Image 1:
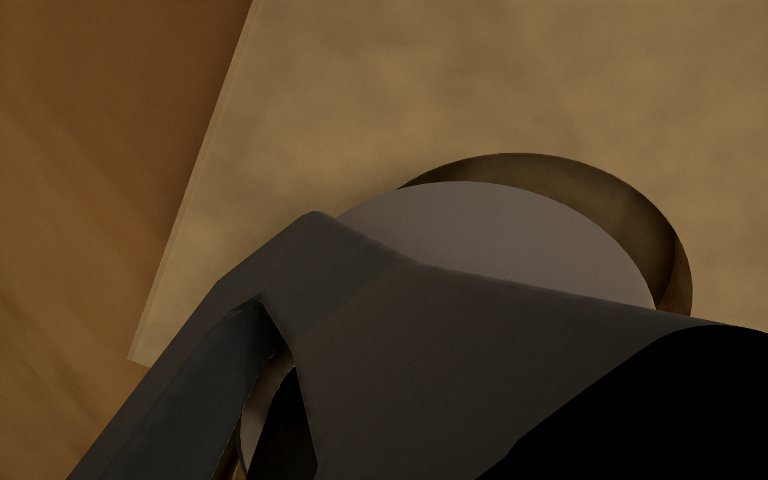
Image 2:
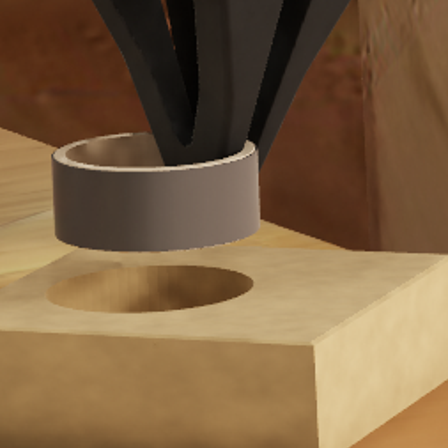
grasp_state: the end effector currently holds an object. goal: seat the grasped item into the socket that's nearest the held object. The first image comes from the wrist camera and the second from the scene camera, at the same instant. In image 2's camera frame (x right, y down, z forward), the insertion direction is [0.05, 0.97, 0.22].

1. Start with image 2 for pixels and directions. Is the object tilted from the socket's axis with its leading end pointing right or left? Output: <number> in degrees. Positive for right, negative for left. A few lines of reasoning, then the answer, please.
Leading end at (157, 231)
10 mm back along its center line: (155, 186)
If it were straight, that would be at (154, 186)
The difference has a component of 0.7 px right
At about 4.62 px/mm, that's 0.7 / 4.62 = 0.2 mm
Its tail end leans asin(0.2 / 10) = 1° that way, so its leading end points left
Answer: -1

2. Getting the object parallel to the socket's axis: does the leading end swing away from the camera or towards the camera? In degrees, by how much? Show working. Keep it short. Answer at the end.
If it were straight, the object would be seen about 78° from end-on
It's seen about 78° from end-on
Its tail end leans 78 - 78 = 0°
Answer: 0°

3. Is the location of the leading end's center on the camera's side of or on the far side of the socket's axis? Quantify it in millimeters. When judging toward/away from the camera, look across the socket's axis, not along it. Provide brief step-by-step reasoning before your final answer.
Image 2: leading end at (157, 231), socket at (149, 288)
Image 1: leading end at (460, 348), socket at (509, 310)
Let g be the gap along the axis, d the offset away from image 2's camera, and s the offset to the right in image 2
s ≈ 2.4 mm
In image 2 it looks 12.2 mm out along the axis: 0.97 g + 0.22 d = 12.2
In image 1 it looks -6.0 mm across the axis (right is positive): -0.99 d + 0.11 s = -6.0
Solving: g = 11.1 mm, d = 6.3 mm
Answer: far side, 6.3 mm

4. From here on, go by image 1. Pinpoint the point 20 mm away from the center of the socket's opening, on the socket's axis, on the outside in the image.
(516, 421)

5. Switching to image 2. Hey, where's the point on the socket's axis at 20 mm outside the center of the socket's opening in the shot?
(144, 198)

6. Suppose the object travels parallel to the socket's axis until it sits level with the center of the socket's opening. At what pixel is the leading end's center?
(160, 281)

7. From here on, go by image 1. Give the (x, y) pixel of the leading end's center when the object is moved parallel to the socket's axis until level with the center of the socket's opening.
(462, 292)
